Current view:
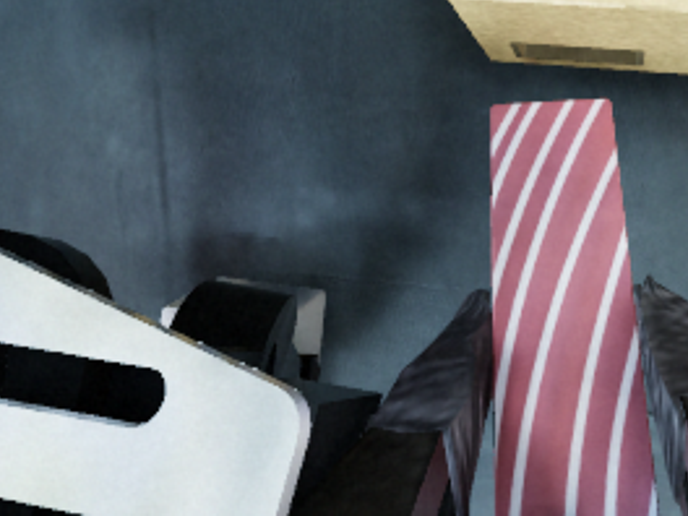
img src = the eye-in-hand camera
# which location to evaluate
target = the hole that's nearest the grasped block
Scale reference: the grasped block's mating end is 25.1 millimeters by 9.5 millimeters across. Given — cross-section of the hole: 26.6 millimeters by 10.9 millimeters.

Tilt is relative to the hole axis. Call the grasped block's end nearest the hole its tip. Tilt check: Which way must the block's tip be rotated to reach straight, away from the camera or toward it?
The tip must be rotated 16° toward the camera.

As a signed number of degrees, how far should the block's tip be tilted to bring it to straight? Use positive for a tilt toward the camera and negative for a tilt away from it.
+16°

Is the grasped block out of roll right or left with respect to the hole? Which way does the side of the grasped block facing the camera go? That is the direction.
right

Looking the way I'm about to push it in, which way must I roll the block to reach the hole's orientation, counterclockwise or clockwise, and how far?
Counterclockwise, 4°.
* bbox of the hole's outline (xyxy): [515, 43, 638, 64]
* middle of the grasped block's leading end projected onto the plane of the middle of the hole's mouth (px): x=557, y=50

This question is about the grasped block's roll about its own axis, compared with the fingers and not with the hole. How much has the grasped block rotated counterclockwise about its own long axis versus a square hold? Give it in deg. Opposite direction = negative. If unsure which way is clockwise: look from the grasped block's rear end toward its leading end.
-3
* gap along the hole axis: 13 mm
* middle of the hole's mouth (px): x=578, y=54
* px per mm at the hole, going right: 4.5
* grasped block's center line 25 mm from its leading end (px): x=558, y=225
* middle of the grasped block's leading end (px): x=551, y=109
